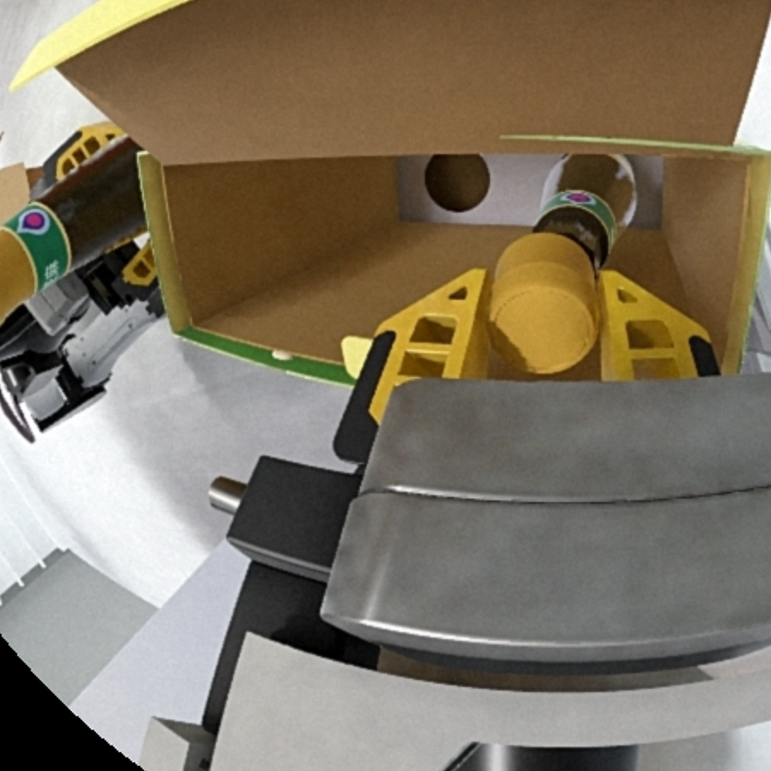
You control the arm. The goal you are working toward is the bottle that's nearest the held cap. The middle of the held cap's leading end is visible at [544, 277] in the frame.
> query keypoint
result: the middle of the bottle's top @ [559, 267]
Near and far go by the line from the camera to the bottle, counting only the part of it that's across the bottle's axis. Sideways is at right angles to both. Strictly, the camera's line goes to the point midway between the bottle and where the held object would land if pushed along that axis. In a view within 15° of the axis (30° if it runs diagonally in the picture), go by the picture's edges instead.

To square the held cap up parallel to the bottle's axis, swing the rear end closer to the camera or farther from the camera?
Closer
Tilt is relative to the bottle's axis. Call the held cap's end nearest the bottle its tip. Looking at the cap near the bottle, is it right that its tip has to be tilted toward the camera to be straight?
No
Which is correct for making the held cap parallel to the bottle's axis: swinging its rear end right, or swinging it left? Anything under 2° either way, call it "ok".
Left
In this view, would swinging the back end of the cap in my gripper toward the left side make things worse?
No
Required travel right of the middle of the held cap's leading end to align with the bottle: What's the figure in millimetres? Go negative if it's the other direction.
+3.2
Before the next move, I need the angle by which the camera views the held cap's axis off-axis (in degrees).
27°
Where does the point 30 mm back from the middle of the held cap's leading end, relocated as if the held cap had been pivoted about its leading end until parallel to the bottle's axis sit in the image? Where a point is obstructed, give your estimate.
[526, 313]
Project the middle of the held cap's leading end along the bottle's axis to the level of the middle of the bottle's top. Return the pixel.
[550, 266]
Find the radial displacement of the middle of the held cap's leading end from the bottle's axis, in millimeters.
3.4 mm
